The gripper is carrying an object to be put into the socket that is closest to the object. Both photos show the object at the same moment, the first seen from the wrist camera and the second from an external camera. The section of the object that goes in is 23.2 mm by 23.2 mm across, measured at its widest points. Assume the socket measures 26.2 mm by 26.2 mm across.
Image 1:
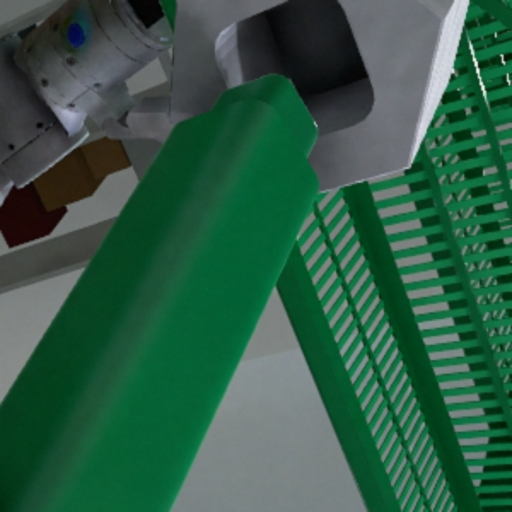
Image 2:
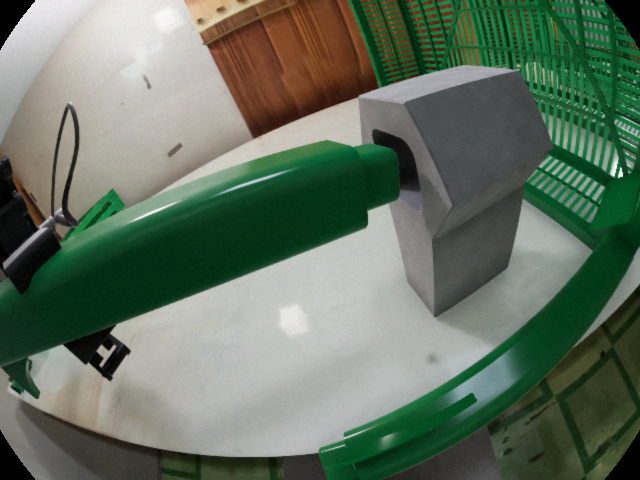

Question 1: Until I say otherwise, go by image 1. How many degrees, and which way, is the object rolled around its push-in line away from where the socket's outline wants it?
2° counterclockwise.
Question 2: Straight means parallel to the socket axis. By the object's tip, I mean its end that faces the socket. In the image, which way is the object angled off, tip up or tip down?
Tip up
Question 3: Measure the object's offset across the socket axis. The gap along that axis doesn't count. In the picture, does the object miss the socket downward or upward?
It misses downward in the picture.
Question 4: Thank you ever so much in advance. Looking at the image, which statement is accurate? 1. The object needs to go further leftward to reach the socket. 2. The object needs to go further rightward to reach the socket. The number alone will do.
2
